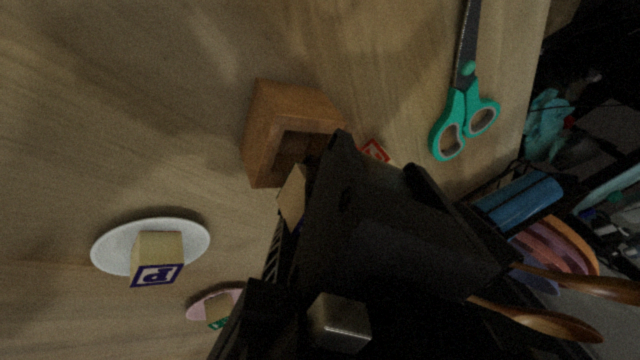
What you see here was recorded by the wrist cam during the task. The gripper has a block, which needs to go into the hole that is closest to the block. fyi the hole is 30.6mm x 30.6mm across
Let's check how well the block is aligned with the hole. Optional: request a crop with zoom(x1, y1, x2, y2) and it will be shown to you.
zoom(230, 110, 360, 240)
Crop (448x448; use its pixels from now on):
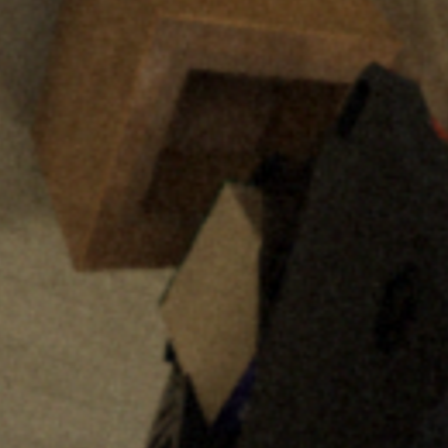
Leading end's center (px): [259, 256]
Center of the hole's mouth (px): [243, 148]
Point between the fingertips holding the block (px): [280, 282]
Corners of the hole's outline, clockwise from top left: [188, 68], [351, 83], [288, 212], [137, 213]
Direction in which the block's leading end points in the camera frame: [-0.38, -0.63, 0.68]
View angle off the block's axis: 46.3°
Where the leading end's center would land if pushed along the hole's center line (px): [240, 220]
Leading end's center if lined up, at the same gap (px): [263, 185]
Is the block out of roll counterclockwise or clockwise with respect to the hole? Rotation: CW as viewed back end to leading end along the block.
Clockwise
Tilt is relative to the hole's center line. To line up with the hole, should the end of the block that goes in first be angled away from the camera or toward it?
toward
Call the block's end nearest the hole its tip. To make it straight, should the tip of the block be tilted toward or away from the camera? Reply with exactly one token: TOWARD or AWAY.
TOWARD
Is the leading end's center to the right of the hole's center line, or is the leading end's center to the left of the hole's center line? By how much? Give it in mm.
Left, 6.5 mm
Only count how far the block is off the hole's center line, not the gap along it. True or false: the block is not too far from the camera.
False
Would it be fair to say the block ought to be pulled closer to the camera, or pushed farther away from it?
pulled
